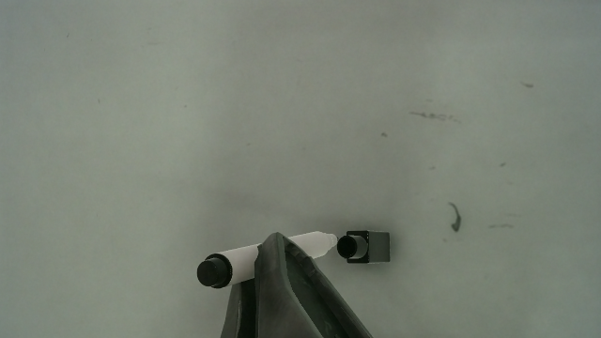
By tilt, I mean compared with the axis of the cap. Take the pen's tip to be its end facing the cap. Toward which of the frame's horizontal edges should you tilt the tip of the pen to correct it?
Toward the bottom edge
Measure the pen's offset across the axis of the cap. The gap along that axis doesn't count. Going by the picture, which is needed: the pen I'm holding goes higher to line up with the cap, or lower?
lower
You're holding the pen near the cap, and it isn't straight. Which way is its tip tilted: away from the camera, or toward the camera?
away
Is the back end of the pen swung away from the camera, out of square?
No
